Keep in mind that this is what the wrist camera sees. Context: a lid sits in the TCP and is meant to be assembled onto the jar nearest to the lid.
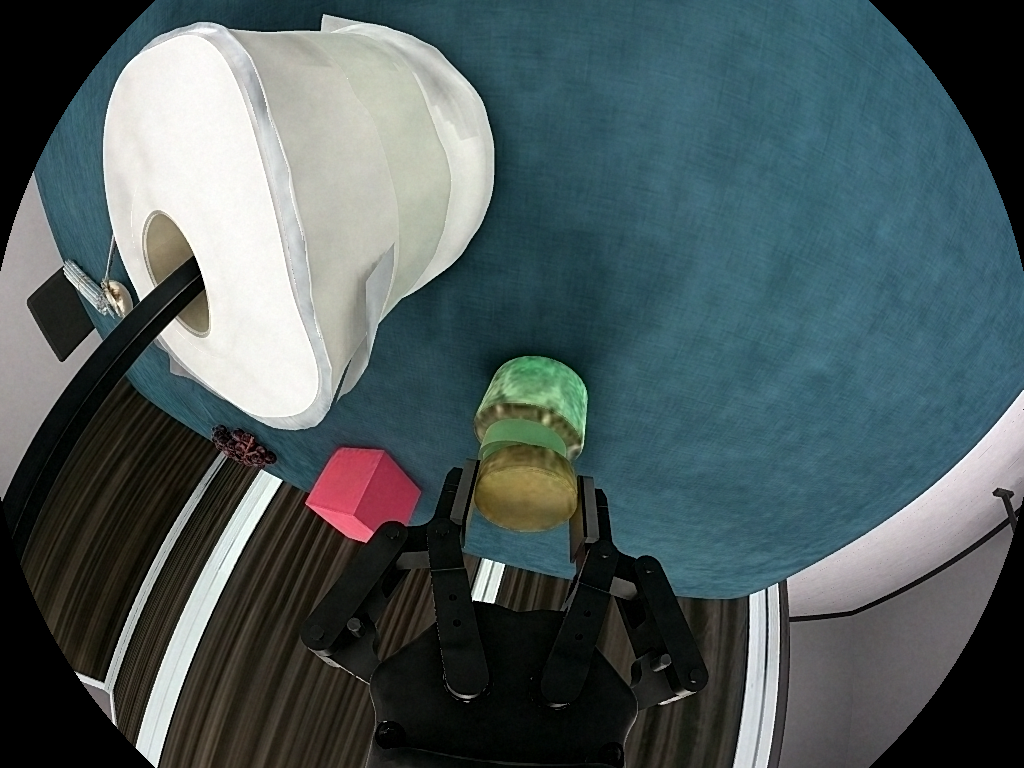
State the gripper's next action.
Swing the lid's rear end 7 deg to the left and 13 deg away from the viewer, pivoting on its leading end. Shift the lid 5.3 mm to the left. Then slide it straight on.

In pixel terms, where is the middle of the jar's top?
[519, 466]

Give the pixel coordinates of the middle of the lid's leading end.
[527, 480]

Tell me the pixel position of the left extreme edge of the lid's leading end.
[478, 471]

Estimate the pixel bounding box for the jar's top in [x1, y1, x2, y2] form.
[477, 440, 562, 488]

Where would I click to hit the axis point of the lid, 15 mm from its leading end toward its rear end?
[524, 504]

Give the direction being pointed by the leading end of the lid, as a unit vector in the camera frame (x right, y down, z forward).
[0.10, -0.54, 0.83]

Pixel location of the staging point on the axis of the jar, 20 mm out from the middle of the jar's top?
[509, 502]

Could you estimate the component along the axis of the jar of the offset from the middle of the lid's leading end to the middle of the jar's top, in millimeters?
6.2 mm

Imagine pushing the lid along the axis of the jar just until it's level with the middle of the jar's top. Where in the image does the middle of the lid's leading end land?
[530, 469]
